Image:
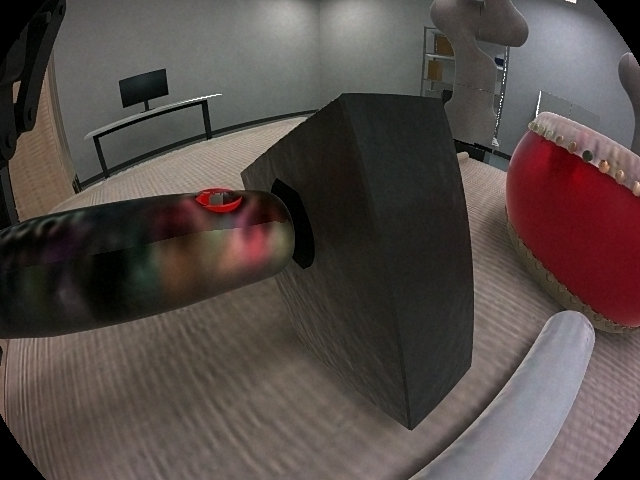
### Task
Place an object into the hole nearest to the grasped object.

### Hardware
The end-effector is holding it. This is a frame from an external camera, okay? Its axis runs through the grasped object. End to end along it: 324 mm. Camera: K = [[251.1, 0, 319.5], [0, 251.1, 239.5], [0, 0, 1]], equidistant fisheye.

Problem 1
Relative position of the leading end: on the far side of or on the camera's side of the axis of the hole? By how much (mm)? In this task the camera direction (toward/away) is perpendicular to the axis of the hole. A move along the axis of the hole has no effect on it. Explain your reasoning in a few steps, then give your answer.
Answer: Leading end at [283, 227], hole at [290, 225]
Gap along the axis ≈ 2.5 mm
Pushed straight in, it lands at [290, 224]
Its miss has a component of 0.2 px towards the camera
Scale that way ≈ 1.15 px/mm
Offset = 0.2 / 1.15 = 0.2 mm
Answer: 0.2 mm to the camera's side
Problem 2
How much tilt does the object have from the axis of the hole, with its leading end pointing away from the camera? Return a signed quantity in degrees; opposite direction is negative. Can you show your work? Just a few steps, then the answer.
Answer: If it were straight, the object would be seen about 70° from end-on
It's seen about 62° from end-on
Its tail end leans 70 - 62 = 8° towards the camera, so its leading end points away from the camera
Answer: +8
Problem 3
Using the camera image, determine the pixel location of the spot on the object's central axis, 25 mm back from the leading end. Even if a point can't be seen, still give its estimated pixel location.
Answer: [206, 245]
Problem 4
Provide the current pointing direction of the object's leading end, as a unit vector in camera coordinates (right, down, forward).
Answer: [0.78, -0.22, 0.58]
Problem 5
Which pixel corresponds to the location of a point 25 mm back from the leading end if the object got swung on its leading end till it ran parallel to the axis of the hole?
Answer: [208, 256]
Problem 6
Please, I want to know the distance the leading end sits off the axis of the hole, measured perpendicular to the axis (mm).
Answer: 0.2
